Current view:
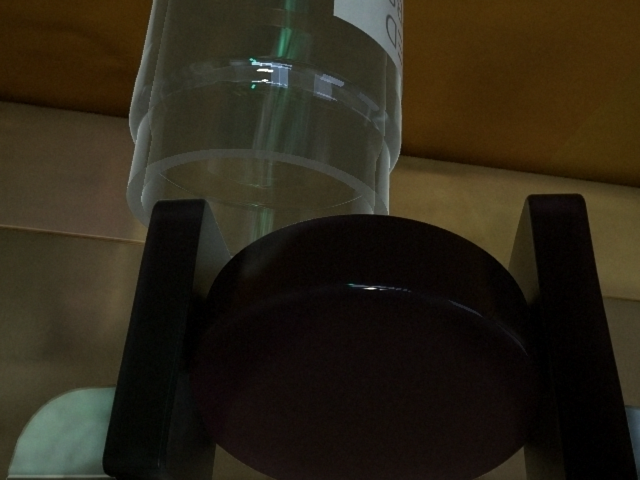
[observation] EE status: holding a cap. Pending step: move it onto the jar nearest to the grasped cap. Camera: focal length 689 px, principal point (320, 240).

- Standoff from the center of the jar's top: 18 mm
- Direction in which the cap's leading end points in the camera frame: [0.07, -0.66, 0.75]

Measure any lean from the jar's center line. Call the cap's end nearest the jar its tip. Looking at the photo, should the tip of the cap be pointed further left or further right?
It should be pointed further left.

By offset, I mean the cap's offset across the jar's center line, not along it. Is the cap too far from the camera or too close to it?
Too close to the camera, by 1 mm.

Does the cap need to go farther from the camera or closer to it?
Farther from the camera, by 1 mm.
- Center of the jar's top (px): (258, 216)

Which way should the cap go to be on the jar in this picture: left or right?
left

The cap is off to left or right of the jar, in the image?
Right
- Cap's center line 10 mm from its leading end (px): (362, 397)

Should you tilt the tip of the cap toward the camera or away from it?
toward
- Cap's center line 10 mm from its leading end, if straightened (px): (361, 410)
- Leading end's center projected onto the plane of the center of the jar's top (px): (368, 220)
